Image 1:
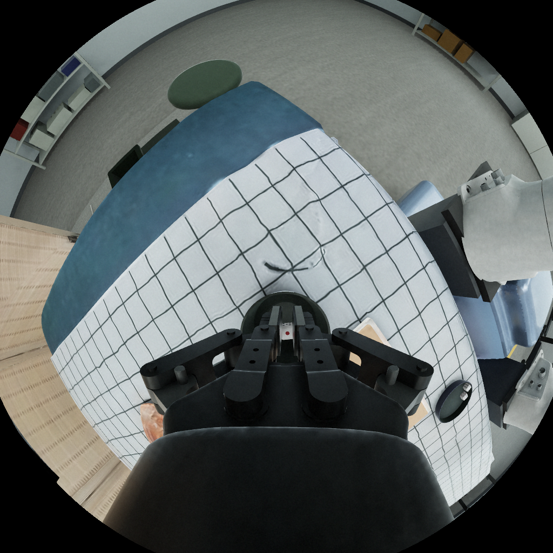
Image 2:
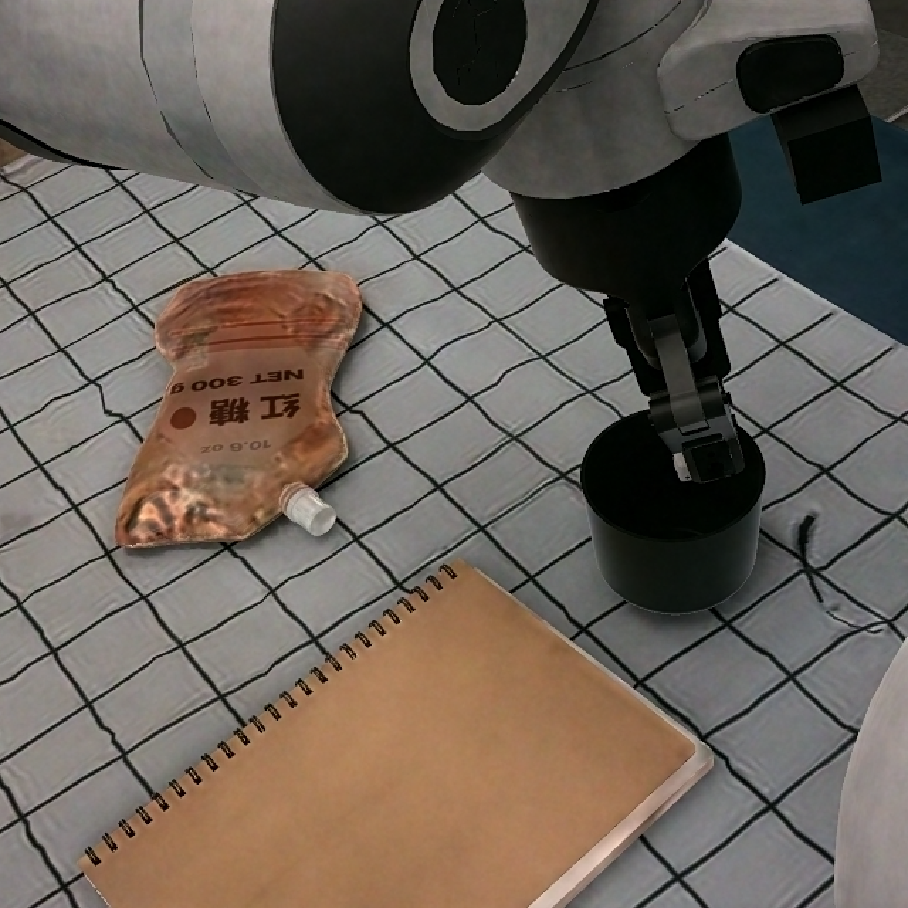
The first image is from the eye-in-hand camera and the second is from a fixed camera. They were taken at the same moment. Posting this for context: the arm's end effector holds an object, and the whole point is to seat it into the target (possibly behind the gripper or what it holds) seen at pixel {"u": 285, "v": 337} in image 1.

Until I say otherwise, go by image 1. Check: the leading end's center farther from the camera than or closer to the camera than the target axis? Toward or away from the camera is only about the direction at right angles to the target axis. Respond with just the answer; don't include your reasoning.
closer
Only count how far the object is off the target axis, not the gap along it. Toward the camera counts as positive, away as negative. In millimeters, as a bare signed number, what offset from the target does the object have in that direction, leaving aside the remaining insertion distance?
7.2
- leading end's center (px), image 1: (287, 328)
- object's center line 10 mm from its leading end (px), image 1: (287, 332)
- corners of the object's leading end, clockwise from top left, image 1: (280, 323), (293, 321), (295, 334), (281, 335)
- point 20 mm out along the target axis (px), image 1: (285, 345)
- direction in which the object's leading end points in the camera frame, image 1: [0.06, -0.05, 1.00]
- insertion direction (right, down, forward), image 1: [0.04, 0.00, 1.00]
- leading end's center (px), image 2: (690, 471)
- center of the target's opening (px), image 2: (671, 471)
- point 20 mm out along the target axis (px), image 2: (670, 438)
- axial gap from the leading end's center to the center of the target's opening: 0.7 mm
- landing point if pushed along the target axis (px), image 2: (690, 472)
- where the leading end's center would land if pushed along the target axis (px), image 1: (287, 328)
